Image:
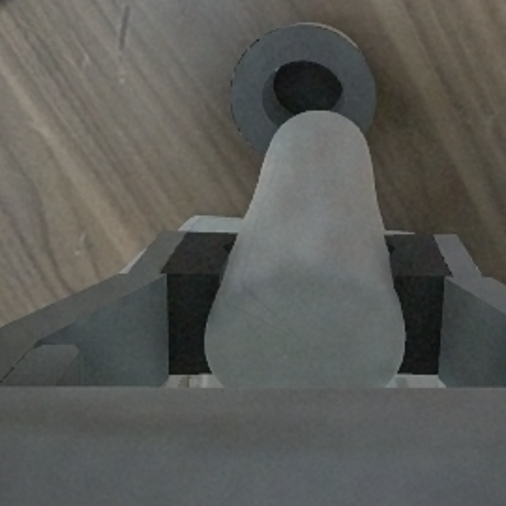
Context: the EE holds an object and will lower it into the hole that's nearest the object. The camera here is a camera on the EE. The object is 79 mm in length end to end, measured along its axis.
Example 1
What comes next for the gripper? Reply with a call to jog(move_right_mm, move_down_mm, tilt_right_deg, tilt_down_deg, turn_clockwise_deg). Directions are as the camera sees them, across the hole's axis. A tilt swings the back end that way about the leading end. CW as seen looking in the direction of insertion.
jog(-7.5, -11.3, -1, -5, 0)
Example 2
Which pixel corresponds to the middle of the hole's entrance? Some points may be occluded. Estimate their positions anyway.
[303, 98]
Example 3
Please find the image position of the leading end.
[319, 151]
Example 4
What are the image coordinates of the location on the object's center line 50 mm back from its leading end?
[313, 239]
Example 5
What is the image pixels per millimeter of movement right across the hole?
2.5
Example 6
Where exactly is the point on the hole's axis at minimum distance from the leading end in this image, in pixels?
[295, 117]
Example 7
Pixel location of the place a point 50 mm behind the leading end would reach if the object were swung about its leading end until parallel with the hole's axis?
[310, 221]
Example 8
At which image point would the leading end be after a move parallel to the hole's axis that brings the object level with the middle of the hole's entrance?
[322, 126]
